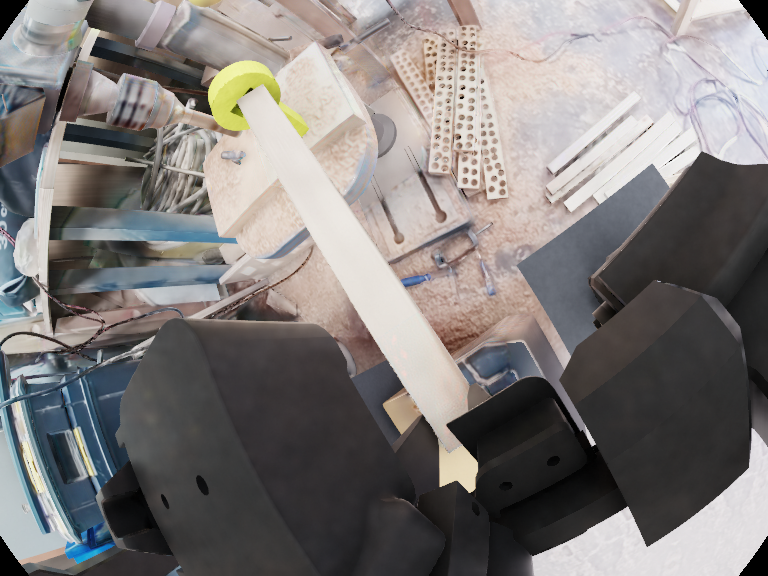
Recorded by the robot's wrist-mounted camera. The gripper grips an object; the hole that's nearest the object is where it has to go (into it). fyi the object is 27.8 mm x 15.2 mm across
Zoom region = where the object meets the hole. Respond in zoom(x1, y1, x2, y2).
zoom(200, 70, 320, 190)
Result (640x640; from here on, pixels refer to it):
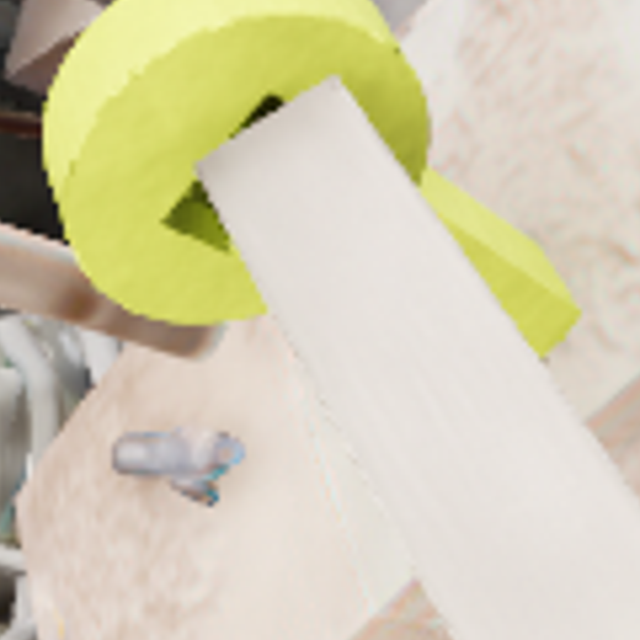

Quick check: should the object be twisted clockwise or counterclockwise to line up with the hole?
counterclockwise

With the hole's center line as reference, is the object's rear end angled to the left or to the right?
Right

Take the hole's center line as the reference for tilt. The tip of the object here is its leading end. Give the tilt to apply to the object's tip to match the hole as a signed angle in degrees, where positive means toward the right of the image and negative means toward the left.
+3°

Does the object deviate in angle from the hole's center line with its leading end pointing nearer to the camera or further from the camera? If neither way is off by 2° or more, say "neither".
Further

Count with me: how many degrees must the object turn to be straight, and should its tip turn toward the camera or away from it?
3 degrees, toward the camera.

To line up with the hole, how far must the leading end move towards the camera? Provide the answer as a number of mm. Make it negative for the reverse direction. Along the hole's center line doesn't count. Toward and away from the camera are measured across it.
-6.2

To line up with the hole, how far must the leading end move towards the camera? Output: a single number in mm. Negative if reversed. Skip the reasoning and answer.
-6.2

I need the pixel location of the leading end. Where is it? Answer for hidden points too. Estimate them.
(281, 147)

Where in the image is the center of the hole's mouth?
(251, 176)

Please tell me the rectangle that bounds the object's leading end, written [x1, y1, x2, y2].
[191, 72, 368, 221]

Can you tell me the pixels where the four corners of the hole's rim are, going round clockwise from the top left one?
(269, 90), (344, 131), (235, 257), (159, 223)

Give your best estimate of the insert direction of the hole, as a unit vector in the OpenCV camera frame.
[-0.49, -0.85, 0.21]

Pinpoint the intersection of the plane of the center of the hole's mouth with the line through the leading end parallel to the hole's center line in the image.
(274, 134)
